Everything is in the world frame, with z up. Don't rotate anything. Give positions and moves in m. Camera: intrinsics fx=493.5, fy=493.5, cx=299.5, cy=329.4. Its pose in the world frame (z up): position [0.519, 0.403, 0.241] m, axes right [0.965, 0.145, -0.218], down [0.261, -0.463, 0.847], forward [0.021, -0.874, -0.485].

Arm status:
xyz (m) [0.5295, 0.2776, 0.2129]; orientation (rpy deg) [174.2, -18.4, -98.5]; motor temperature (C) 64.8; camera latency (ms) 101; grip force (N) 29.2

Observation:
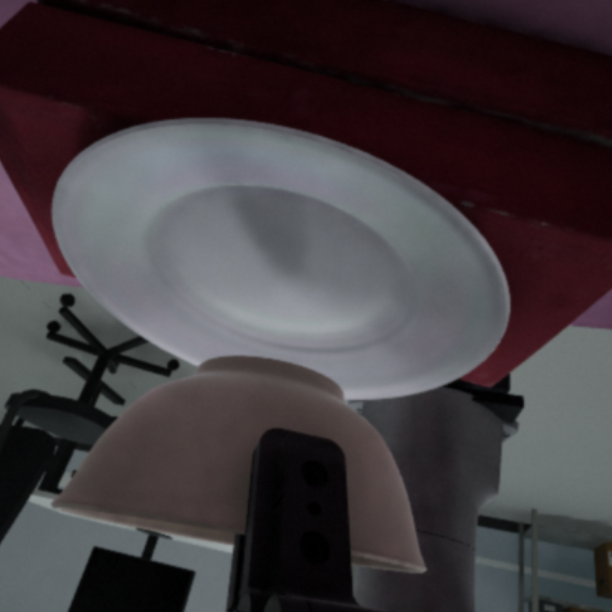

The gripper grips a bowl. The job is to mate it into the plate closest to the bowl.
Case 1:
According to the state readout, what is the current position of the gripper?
[0.5295, 0.2776, 0.2129]
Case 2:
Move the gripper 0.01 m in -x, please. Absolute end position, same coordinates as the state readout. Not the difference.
[0.5195, 0.2776, 0.2129]
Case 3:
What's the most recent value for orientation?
[174.2, -18.4, -98.5]
